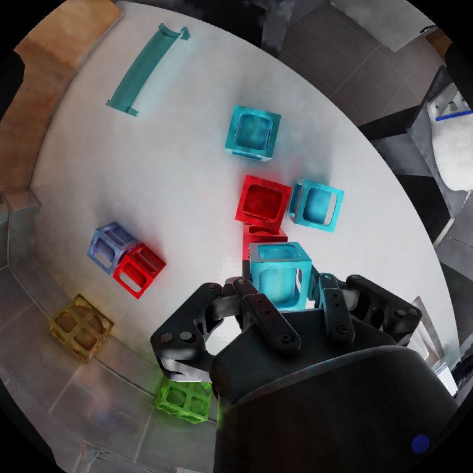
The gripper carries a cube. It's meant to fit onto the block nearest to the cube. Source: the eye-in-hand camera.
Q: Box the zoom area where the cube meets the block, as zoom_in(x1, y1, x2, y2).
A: zoom_in(220, 200, 330, 310)
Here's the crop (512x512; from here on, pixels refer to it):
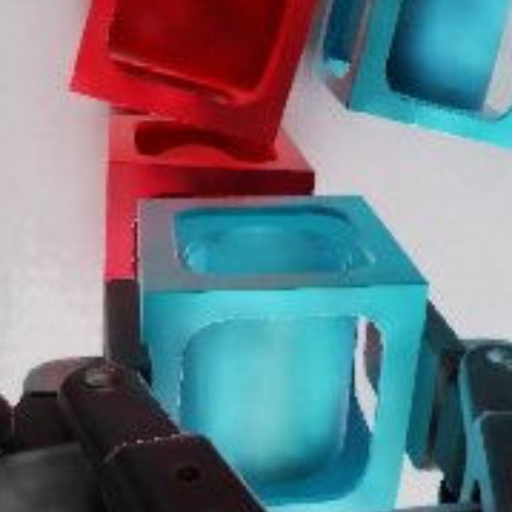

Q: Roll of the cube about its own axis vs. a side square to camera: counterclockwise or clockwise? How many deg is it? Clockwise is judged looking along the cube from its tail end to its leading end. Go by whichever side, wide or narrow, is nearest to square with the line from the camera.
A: clockwise, 21°

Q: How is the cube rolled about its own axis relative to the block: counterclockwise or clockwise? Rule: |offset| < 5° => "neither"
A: neither

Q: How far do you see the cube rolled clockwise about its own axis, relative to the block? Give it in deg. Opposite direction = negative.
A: -2

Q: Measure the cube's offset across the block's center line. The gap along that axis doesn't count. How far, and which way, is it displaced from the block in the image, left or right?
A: 6.2 mm right

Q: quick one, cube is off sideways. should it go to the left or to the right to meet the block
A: to the left

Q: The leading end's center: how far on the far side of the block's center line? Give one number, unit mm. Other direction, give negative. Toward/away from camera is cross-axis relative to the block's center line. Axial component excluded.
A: 2.9

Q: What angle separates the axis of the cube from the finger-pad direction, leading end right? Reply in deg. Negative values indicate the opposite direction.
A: 0

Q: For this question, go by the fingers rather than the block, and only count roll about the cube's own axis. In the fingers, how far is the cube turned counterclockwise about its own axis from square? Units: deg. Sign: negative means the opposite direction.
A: 0
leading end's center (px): (247, 301)
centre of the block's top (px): (206, 265)
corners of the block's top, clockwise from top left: (106, 162), (317, 168), (296, 359), (100, 355)
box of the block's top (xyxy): [100, 162, 317, 359]
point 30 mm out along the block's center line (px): (221, 326)
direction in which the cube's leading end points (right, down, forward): [0.01, -0.28, 0.96]
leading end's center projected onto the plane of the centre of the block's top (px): (237, 269)
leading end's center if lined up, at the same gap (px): (214, 297)
